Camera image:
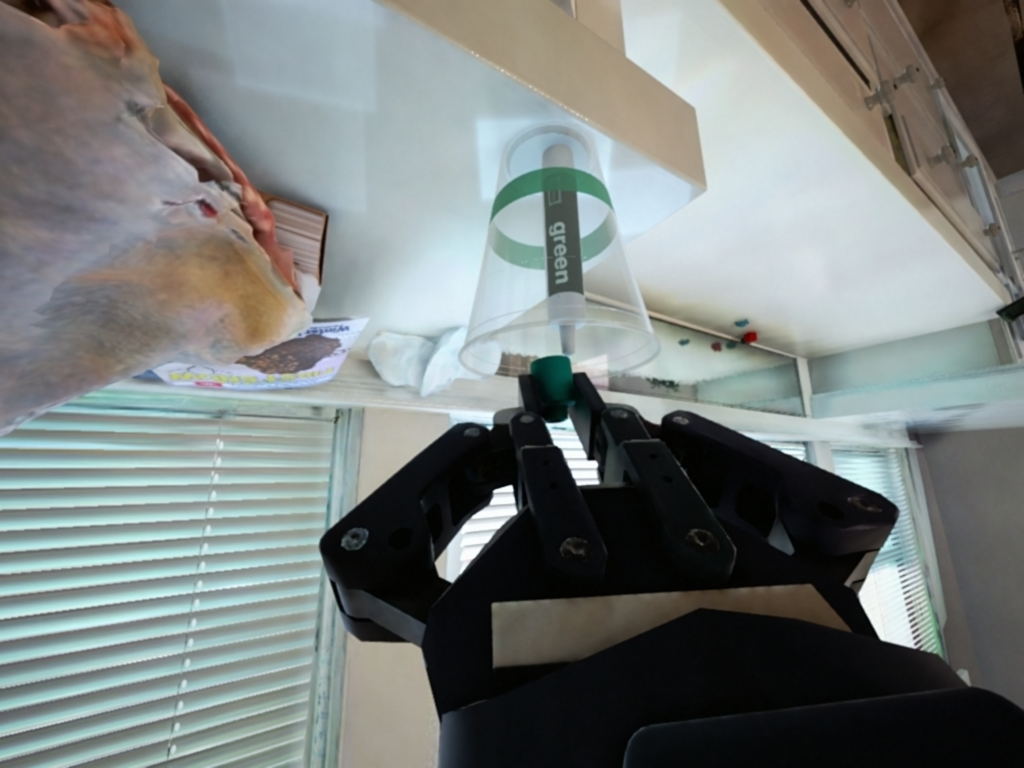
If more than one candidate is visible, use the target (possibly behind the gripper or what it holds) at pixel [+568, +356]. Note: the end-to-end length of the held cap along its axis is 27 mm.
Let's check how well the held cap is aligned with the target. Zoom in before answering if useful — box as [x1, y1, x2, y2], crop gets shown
[510, 330, 630, 450]
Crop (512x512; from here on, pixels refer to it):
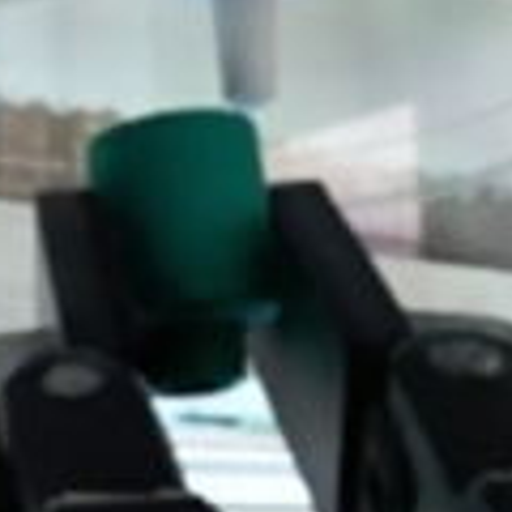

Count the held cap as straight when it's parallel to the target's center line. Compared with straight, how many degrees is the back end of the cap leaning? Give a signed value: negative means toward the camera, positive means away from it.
-4°

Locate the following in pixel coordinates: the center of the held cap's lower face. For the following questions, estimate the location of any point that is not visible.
(169, 135)

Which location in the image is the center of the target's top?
(251, 111)

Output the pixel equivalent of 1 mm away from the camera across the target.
2.8

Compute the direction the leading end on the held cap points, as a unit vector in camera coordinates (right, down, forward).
[-0.07, -0.95, 0.30]

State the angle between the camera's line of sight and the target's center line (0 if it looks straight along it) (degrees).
73 degrees

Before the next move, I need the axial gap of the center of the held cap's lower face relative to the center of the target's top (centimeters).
0.3 cm

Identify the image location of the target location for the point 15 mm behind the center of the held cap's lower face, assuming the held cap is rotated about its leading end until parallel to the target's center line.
(175, 275)

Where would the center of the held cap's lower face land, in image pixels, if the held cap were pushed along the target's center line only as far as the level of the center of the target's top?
(168, 107)
